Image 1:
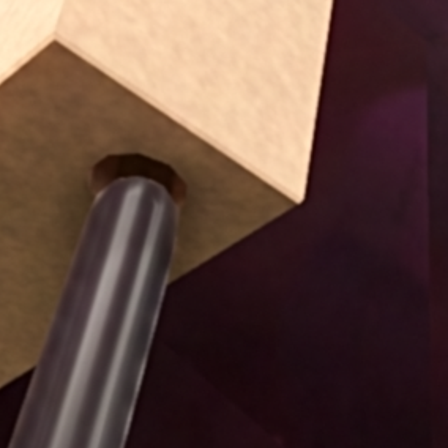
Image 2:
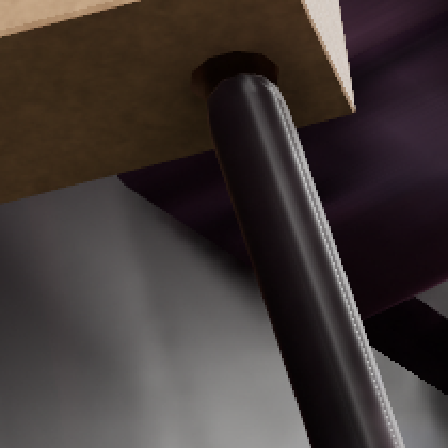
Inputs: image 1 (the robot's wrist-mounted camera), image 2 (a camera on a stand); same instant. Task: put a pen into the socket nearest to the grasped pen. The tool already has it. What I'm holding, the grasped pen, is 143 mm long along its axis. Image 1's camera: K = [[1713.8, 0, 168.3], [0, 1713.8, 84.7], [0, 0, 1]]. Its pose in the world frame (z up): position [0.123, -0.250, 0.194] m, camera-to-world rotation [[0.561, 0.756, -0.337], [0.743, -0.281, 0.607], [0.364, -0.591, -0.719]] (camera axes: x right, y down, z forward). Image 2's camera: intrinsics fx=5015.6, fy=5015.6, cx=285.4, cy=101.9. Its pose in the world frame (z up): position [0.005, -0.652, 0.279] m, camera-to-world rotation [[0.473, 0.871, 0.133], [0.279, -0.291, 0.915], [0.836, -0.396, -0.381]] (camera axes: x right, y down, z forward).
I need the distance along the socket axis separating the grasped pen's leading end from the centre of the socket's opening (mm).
2.1
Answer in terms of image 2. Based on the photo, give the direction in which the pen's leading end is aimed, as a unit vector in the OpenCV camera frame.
[-0.23, -0.67, 0.71]
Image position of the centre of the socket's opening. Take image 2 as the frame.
(234, 78)
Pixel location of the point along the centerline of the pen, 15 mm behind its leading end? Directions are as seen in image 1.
(108, 308)
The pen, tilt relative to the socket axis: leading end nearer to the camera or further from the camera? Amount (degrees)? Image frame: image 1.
12 degrees further
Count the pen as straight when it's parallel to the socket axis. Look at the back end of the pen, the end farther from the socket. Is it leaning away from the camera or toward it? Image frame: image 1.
Toward it
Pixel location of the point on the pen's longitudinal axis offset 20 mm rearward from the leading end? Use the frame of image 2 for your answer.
(282, 223)
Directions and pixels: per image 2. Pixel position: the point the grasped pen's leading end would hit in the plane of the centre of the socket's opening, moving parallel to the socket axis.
(238, 80)
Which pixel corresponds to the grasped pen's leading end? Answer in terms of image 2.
(240, 96)
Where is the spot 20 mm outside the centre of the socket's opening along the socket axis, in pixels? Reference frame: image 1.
(97, 357)
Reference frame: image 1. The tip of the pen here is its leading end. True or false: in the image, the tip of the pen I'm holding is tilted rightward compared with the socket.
True
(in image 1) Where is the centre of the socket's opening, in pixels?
(137, 186)
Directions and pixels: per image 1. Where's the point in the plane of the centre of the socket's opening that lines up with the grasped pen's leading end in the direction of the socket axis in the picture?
(143, 188)
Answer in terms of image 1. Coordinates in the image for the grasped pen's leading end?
(139, 205)
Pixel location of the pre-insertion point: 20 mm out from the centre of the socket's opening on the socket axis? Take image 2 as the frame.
(255, 229)
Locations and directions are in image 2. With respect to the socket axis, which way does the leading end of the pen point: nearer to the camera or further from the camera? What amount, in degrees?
10 degrees further
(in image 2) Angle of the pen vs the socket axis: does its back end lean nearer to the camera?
Yes
